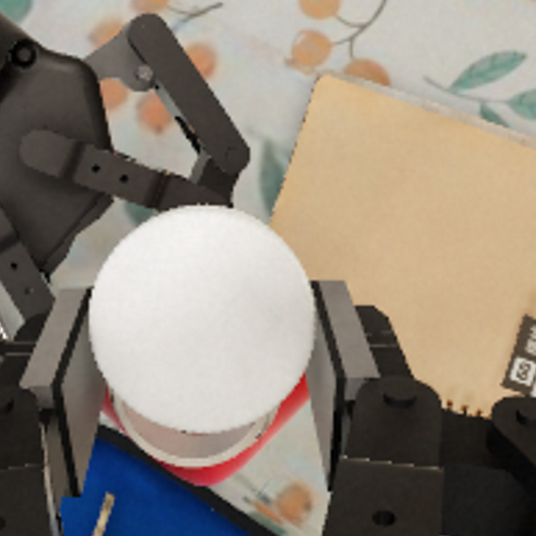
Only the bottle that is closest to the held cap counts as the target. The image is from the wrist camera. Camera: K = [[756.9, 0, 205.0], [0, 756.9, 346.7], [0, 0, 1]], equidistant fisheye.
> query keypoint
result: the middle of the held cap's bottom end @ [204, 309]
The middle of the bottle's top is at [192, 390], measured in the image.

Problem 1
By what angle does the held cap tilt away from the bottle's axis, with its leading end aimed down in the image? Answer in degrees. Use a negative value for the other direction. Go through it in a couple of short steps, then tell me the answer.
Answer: Leading end at [204, 309]
10 mm back along its center line: [202, 318]
If it were straight, that would be at [202, 312]
The difference has a component of 5.9 px down in the image
At about 5.48 px/mm, that's 5.9 / 5.48 = 1.1 mm
Its tail end leans asin(1.1 / 10) = 6° that way, so its leading end points up in the image
Final answer: -6

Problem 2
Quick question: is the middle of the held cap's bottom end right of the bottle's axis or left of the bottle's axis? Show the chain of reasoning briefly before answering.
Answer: Leading end at [204, 309], bottle at [192, 390]
Gap along the axis ≈ 6.1 mm
Pushed straight on, it lands at [205, 307]
Its miss has a component of 12.7 px right
Scale that way ≈ 4.9 px/mm
Offset = 12.7 / 4.9 = 2.6 mm
Final answer: Right

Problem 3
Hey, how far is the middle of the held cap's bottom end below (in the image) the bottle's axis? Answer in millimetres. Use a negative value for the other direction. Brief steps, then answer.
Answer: Leading end at [204, 309], bottle at [192, 390]
Gap along the axis ≈ 6.1 mm
Pushed straight on, it lands at [205, 307]
Its miss has a component of 83.2 px up in the image
Scale that way ≈ 4.87 px/mm
Offset = 83.2 / 4.87 = 17.1 mm
Final answer: -17.1
